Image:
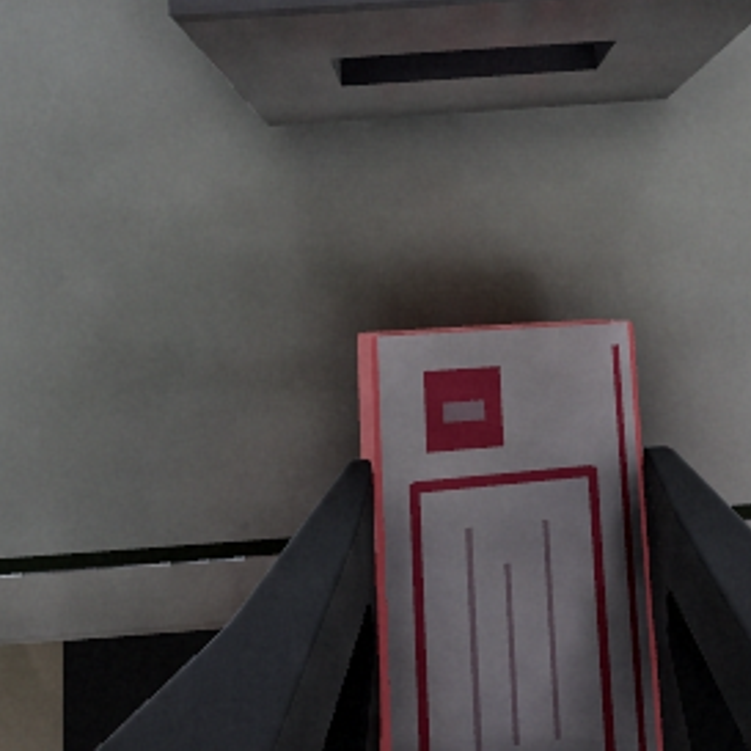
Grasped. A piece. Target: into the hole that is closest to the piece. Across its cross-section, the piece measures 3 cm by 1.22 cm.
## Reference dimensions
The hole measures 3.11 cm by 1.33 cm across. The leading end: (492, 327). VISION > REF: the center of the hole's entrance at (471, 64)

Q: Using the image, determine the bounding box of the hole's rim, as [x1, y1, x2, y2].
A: [329, 39, 617, 86]
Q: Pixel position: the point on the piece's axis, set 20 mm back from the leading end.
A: (501, 506)
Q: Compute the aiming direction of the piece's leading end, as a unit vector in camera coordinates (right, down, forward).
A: [-0.05, -0.99, 0.14]
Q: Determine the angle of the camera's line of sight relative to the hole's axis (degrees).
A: 76
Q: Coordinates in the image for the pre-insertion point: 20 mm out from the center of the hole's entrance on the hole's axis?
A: (485, 238)
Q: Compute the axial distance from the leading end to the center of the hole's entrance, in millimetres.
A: 29.8
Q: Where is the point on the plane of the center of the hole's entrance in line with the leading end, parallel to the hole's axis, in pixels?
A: (472, 77)
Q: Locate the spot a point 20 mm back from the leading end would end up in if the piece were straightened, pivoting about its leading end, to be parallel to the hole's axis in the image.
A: (506, 506)
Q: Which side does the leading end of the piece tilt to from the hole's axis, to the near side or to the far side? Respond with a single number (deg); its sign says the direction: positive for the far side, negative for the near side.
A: -1
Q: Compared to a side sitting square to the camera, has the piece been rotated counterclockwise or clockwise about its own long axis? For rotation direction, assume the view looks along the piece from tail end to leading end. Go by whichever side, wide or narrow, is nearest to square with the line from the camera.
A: clockwise
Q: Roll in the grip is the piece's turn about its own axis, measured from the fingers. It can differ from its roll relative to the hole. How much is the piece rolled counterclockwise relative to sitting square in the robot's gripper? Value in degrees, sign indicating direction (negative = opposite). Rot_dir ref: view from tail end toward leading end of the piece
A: -15
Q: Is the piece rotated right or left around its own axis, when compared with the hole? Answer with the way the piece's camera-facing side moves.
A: right
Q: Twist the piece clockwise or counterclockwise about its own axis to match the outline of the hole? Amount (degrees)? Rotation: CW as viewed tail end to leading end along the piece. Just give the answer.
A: 11 degrees counterclockwise
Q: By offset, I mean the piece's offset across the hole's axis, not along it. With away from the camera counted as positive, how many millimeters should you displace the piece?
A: -6.2 mm
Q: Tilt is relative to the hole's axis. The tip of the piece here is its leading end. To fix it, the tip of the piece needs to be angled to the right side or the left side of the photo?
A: It needs to be angled to the left side.
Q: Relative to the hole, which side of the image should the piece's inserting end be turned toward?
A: Left
